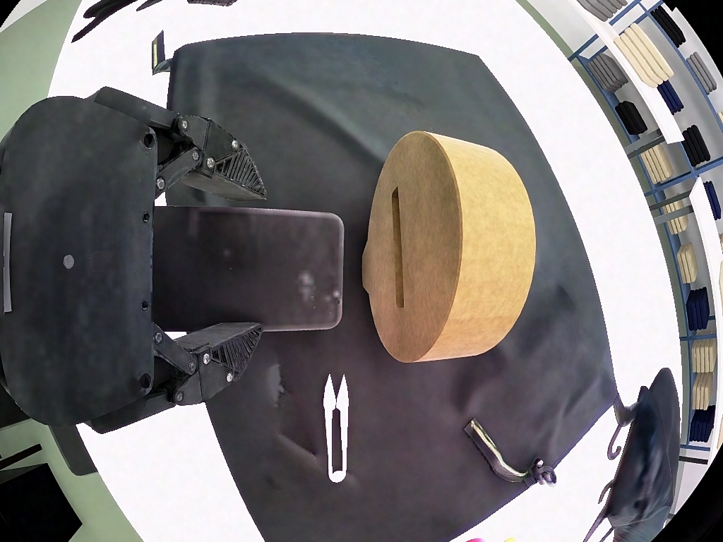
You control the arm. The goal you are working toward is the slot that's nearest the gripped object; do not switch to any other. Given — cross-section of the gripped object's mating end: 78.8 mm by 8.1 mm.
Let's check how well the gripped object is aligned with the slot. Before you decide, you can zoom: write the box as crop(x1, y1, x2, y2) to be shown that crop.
crop(80, 110, 490, 520)
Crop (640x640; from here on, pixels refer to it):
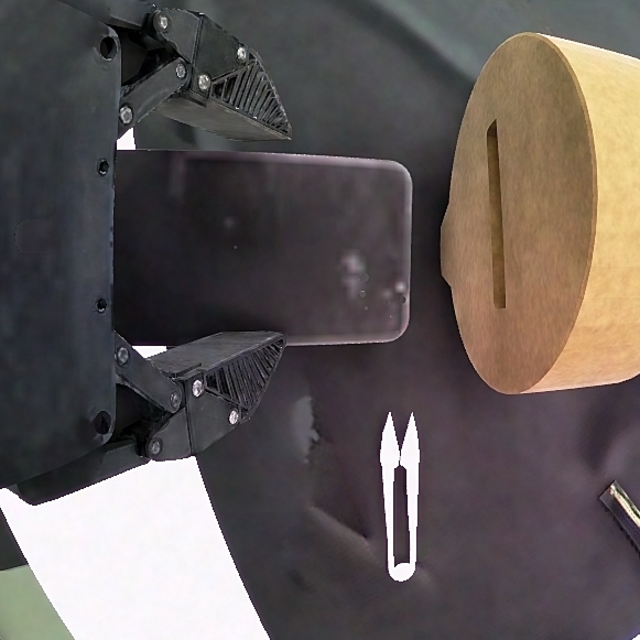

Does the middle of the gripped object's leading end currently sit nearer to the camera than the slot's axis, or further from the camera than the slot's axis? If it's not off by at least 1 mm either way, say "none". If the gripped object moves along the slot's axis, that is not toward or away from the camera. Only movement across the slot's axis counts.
Further

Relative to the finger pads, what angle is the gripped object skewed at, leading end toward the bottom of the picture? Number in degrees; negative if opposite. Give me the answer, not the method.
0.0

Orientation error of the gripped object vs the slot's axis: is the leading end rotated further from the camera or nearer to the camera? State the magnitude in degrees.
8.3° further

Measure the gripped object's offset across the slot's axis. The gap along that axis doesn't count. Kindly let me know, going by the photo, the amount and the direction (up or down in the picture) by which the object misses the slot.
Down, 19 mm

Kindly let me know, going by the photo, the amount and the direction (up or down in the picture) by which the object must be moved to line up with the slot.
Up, 19 mm

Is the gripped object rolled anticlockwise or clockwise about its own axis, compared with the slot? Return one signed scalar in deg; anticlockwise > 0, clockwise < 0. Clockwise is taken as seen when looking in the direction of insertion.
-12.3

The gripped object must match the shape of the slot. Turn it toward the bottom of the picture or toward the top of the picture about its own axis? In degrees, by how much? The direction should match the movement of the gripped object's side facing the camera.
12.3° up

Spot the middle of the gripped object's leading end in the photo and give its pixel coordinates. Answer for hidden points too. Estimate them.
[408, 251]

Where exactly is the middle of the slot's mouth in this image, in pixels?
[495, 211]

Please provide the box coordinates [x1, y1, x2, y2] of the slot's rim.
[486, 117, 505, 310]

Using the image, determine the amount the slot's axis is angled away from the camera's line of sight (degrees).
68.5

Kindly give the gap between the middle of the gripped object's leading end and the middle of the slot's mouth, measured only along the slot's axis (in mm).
35

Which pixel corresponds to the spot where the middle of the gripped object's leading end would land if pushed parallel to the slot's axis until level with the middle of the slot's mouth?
[483, 254]

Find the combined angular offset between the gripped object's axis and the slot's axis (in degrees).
8.3

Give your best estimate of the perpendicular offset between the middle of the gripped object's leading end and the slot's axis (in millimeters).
24
